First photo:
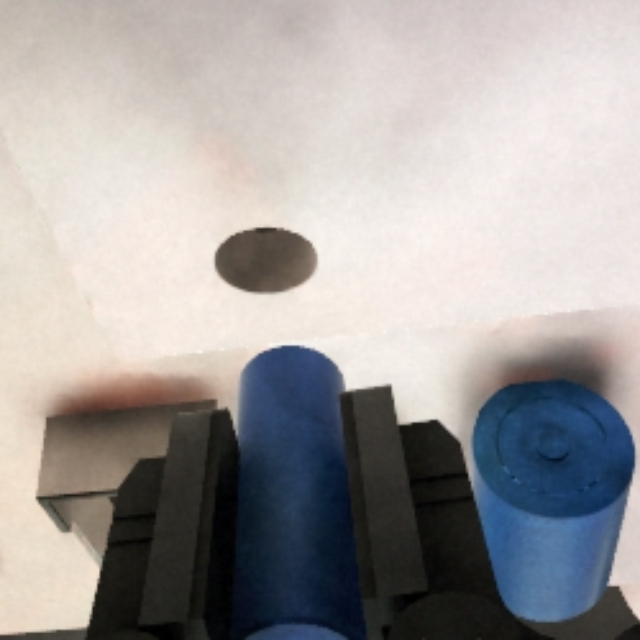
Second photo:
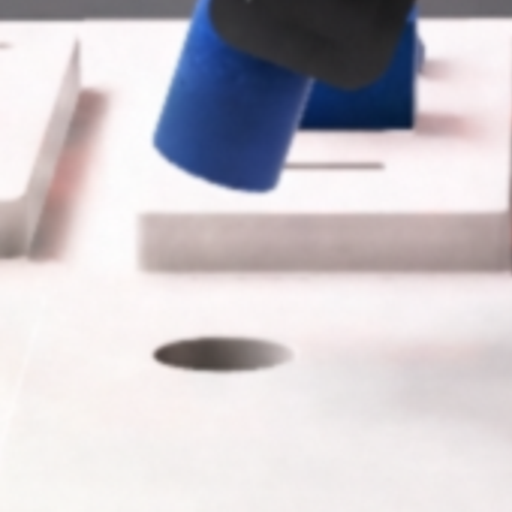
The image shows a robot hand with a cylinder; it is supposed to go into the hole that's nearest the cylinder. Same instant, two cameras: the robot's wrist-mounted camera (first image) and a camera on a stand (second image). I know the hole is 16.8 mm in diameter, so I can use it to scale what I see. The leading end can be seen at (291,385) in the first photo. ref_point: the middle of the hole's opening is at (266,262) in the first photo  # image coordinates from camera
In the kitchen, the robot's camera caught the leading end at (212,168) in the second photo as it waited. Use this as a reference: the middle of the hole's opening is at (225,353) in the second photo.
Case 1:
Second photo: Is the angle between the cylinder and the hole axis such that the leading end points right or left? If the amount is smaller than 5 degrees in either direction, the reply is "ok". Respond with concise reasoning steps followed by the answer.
Leading end at (212,168)
10 mm back along its center line: (239,90)
If it were straight, that would be at (211,85)
The difference has a component of 27.4 px right
At about 8.52 px/mm, that's 27.4 / 8.52 = 3.2 mm
Its tail end leans asin(3.2 / 10) = 19° that way, so its leading end points left
So: Left
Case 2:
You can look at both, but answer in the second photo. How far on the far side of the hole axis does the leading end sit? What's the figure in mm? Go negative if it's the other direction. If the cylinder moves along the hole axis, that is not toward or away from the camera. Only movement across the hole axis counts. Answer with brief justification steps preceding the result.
The second photo: leading end at (212,168), hole at (225,353)
The first photo: leading end at (291,385), hole at (266,262)
Let g be the gap along the axis, d the offset away from the second photo's camera, and s the offset to the right in the second photo
s ≈ -1.3 mm
In the second photo it looks 21.8 mm out along the axis: 0.97 g + 0.25 d = 21.8
In the first photo it looks 3.5 mm across the axis (right is positive): -0.98 d - 0.21 s = 3.5
Solving: g = 23.3 mm, d = -3.3 mm
So: -3.3
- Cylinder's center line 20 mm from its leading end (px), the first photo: (293,480)
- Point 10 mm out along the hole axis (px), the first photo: (267,311)
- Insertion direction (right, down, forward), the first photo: [-0.02, -0.78, 0.62]
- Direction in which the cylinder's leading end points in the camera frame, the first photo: [0.01, -0.54, 0.84]
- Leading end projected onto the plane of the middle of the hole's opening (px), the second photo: (214,360)
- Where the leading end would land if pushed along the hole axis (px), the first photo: (287,264)
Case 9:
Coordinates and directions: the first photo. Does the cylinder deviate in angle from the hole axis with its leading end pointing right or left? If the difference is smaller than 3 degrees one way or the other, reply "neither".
neither
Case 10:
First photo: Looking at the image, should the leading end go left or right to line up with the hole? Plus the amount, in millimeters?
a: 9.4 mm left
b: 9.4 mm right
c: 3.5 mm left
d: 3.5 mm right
c
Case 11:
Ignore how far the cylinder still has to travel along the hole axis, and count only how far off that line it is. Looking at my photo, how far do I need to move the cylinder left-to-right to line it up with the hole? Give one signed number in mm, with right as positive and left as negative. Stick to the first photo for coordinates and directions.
-3.5 mm
